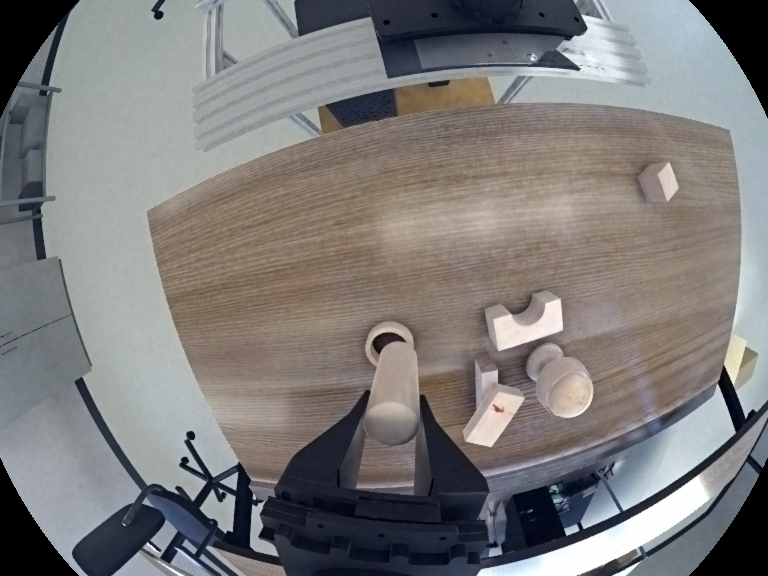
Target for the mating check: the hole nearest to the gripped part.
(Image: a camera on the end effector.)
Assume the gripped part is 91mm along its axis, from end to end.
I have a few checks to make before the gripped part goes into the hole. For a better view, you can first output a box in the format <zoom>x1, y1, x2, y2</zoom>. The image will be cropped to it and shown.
<zoom>310, 280, 500, 470</zoom>
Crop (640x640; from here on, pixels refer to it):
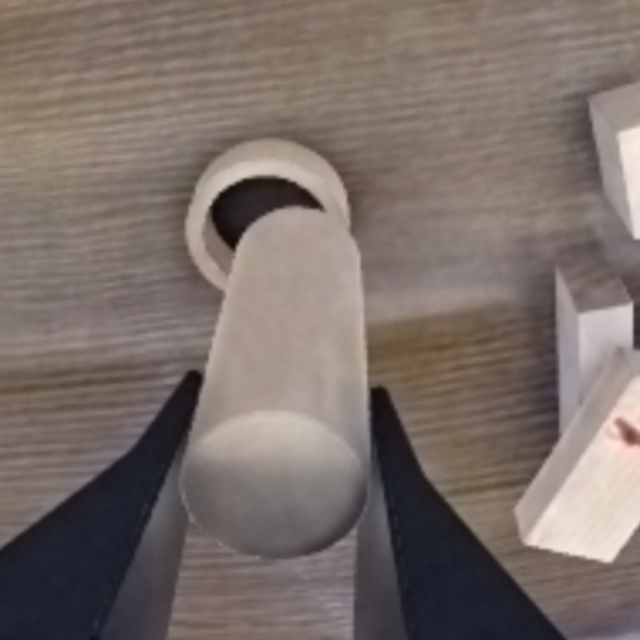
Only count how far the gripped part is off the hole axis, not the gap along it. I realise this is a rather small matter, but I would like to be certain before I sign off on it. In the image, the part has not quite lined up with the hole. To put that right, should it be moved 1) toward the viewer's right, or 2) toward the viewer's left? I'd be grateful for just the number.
2
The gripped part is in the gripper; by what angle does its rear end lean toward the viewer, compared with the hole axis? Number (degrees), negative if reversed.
4.6
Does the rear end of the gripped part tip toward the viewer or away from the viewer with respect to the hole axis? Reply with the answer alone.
toward
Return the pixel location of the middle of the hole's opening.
[266, 234]
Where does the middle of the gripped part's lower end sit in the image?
[297, 265]
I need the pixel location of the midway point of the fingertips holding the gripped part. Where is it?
[291, 407]
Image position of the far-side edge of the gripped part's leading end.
[289, 320]
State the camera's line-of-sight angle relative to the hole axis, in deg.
26.5
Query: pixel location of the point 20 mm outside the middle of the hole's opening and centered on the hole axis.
[260, 271]
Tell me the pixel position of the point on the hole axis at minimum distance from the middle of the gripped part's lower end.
[261, 262]
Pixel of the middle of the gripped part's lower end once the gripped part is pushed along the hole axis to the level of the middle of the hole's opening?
[300, 237]
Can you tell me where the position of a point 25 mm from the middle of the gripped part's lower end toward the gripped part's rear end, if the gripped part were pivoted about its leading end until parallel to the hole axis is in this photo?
[291, 318]
